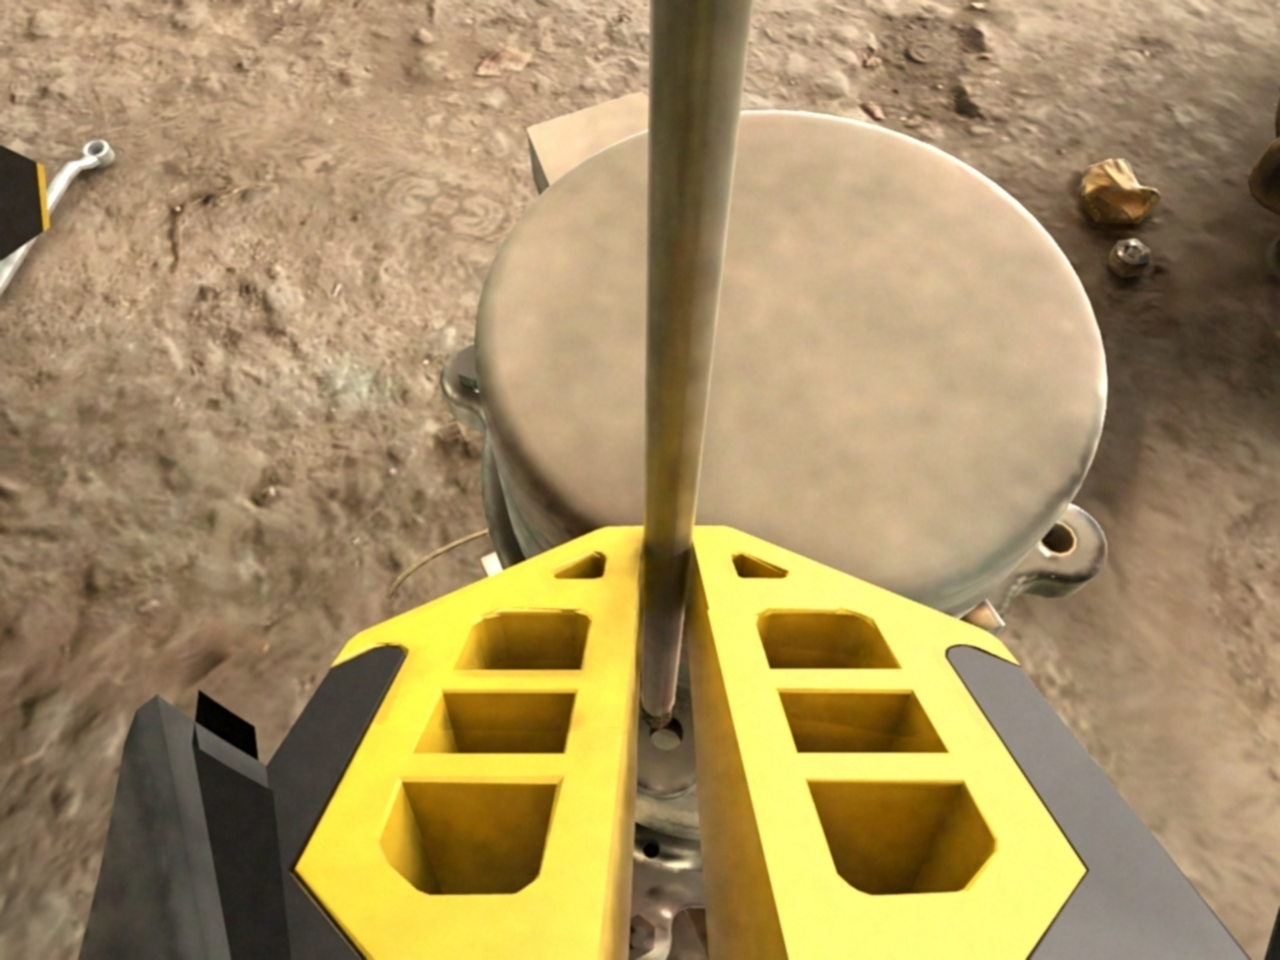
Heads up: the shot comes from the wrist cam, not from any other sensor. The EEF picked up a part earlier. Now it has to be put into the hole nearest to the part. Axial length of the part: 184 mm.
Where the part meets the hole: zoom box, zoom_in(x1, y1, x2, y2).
zoom_in(600, 660, 730, 790)
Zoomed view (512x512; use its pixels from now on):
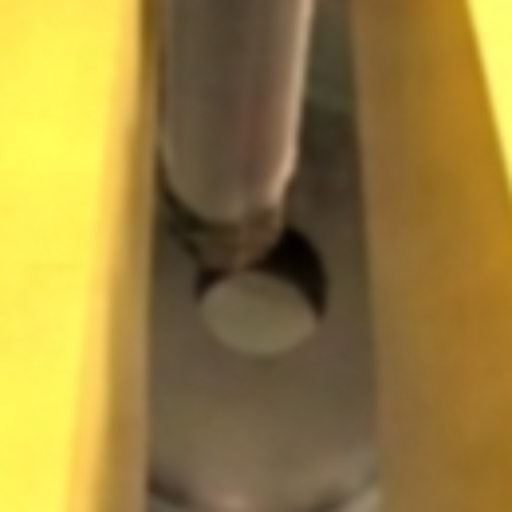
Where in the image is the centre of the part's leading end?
(224, 213)
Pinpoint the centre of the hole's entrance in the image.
(261, 285)
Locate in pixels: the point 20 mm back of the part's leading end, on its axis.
(234, 59)
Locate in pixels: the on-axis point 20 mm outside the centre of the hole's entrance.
(274, 166)
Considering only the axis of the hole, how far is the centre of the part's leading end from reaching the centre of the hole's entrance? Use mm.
Unclear when looking along the axis: roughly 0 to 8 mm. A side view would help.
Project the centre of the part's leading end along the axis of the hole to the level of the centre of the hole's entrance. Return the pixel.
(223, 231)
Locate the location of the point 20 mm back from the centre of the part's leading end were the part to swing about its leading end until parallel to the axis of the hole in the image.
(233, 82)
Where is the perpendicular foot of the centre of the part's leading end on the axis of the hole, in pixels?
(263, 268)
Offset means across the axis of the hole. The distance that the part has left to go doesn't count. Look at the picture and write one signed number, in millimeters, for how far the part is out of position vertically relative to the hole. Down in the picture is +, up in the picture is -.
-2.4 mm
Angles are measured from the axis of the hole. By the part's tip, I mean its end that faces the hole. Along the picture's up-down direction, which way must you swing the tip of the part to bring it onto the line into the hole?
Upward
